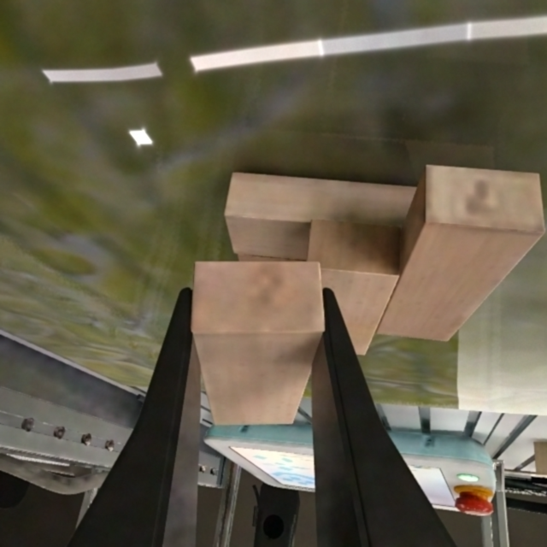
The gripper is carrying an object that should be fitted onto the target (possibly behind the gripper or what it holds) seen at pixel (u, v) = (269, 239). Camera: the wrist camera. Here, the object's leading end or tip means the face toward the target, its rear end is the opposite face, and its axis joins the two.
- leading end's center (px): [254, 333]
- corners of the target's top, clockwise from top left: [222, 213], [312, 222], [309, 261], [232, 253]
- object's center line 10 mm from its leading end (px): [255, 371]
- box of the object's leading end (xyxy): [194, 260, 319, 378]
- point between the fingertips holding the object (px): [259, 305]
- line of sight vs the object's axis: 68°
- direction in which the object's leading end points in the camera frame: [-0.03, -0.88, 0.48]
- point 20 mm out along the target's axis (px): [259, 301]
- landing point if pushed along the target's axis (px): [271, 222]

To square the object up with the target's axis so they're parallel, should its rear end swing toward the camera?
no

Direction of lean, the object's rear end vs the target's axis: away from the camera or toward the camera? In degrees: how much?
5° toward

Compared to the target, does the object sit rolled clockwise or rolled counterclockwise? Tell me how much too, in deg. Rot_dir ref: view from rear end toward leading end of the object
4° clockwise

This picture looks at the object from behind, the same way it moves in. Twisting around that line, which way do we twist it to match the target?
Counterclockwise.

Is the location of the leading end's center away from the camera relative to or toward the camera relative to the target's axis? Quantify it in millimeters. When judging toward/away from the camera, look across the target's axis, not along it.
9.9 mm toward

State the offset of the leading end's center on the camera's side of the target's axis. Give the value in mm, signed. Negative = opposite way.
9.9

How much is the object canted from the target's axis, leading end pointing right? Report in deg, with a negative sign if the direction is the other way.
-9
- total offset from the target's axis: 9.9 mm
